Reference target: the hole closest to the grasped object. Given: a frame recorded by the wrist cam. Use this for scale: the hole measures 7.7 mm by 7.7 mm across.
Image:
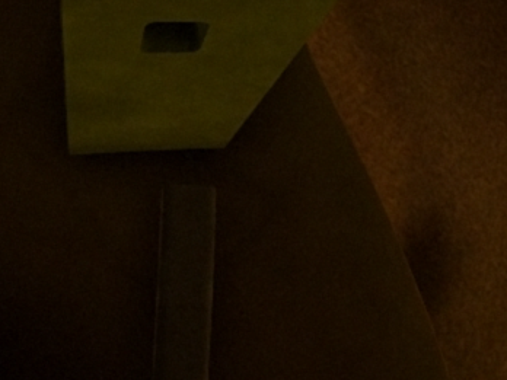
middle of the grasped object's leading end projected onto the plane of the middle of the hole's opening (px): (175, 85)
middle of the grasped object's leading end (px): (187, 191)
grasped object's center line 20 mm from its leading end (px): (181, 339)

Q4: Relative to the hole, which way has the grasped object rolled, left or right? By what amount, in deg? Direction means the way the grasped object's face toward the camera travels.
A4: left, 5°
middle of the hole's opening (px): (173, 37)

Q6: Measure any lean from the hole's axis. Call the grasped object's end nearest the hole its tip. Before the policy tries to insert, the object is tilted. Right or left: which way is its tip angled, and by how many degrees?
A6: Right, 8 degrees

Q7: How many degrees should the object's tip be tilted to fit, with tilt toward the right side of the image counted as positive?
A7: -8°

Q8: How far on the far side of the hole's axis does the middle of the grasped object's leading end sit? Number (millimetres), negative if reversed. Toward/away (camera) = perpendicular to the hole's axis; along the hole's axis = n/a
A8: 14

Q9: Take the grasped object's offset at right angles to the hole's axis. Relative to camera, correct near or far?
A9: Near
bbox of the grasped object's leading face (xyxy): [160, 183, 217, 198]
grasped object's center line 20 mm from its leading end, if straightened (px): (201, 338)
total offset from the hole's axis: 14 mm
